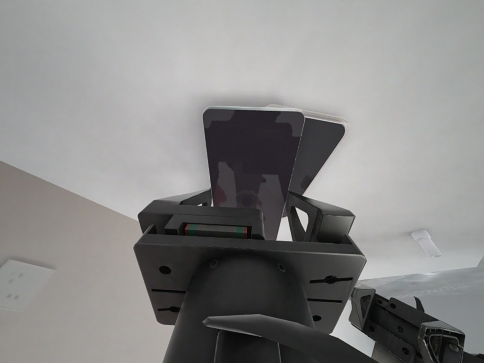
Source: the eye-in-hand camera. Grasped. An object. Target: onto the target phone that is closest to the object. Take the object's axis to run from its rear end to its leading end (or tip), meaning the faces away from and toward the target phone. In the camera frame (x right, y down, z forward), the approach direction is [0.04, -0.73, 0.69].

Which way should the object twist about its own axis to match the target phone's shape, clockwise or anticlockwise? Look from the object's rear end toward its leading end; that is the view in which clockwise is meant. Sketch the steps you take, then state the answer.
Across its leading end, its midline runs from (213, 190) to (285, 193)
Matched to the target phone, that would run from (213, 186) to (283, 198)
So it's rolled about 9° anticlockwise
=> Clockwise
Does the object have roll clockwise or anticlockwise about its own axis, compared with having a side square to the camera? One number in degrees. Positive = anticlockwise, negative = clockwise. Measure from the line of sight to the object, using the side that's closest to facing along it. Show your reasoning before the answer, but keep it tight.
Across its leading end, its midline runs from (213, 190) to (285, 193)
Square to the camera, that would run from (213, 191) to (285, 193)
So it's rolled about 1° clockwise
=> -1
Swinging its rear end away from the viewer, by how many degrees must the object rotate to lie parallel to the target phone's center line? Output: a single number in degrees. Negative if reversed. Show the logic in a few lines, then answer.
If it were straight, the object would be seen about 50° from end-on
It's seen about 41° from end-on
Its rear end leans 50 - 41 = 9° toward the viewer, so its leading end points away from the viewer
=> 9
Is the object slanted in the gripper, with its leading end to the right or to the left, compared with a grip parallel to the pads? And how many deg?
Can't tell exactly from this view: probably between 7 deg left and 22 deg right. I'd look again from closer, or from another side.
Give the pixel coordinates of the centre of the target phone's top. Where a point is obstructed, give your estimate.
(279, 180)
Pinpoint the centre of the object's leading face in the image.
(248, 192)
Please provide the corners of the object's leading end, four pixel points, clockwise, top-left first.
(203, 105), (304, 108), (274, 241), (218, 238)
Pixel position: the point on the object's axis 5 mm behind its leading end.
(248, 195)
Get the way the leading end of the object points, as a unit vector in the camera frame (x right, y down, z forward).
[0.05, -0.60, 0.80]
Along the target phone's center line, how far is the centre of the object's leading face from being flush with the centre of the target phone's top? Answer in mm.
17.7 mm
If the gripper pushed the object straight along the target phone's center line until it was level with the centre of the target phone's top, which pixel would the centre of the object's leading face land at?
(249, 180)
